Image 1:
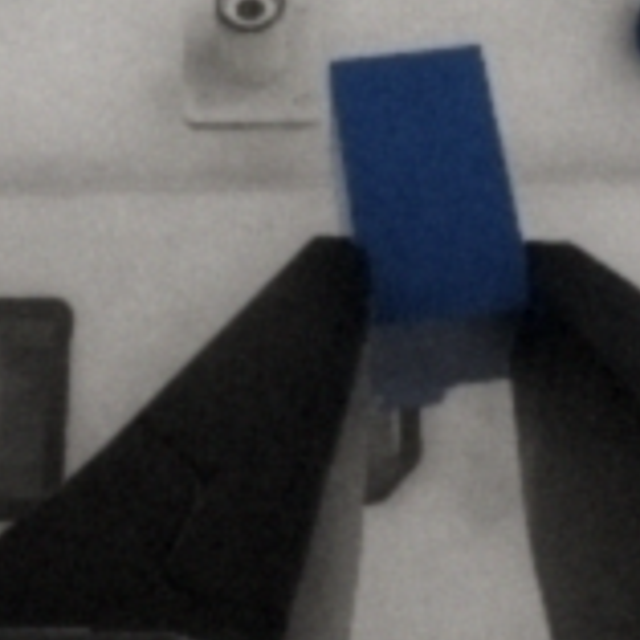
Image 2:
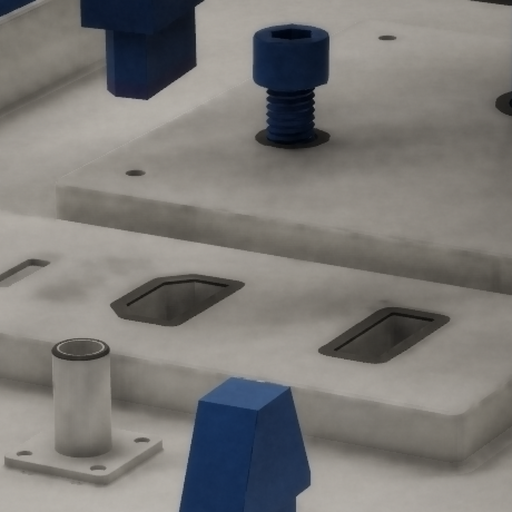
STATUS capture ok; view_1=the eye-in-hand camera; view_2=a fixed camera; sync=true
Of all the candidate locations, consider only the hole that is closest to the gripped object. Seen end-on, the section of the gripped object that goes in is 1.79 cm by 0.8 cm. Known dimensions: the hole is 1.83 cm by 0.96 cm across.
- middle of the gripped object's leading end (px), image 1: (410, 306)
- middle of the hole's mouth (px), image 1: (353, 394)
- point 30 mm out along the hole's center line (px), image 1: (361, 306)
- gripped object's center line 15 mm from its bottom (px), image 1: (419, 242)
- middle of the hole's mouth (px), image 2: (172, 298)
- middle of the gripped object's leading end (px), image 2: (148, 81)
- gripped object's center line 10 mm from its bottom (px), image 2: (147, 17)
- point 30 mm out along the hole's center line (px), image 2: (168, 111)
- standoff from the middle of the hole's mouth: 33.8 mm
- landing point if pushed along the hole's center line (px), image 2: (153, 291)
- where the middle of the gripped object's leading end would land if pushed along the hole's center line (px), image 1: (391, 406)

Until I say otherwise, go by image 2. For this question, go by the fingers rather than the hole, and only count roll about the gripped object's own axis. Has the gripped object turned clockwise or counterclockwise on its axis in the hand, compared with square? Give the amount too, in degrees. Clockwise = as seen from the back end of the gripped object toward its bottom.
8° counterclockwise

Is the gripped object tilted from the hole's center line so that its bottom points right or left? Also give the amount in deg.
0°

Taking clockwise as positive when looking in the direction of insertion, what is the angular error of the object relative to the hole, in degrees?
-4°

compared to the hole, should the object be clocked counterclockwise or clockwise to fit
clockwise

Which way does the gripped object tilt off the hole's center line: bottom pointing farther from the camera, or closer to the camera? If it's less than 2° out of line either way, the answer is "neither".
neither

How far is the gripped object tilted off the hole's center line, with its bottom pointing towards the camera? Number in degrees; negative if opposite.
-1

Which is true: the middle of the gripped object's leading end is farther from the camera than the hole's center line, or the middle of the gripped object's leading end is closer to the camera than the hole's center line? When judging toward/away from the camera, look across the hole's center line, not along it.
farther

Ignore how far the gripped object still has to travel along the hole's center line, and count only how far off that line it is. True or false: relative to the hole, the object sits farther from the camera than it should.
True

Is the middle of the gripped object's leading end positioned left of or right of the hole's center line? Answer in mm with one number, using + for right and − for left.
-2.9

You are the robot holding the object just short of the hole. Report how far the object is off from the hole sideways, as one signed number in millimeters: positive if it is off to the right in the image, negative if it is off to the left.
-2.9 mm

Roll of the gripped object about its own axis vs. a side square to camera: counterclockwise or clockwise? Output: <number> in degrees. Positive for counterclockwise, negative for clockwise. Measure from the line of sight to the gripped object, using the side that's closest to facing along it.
-25
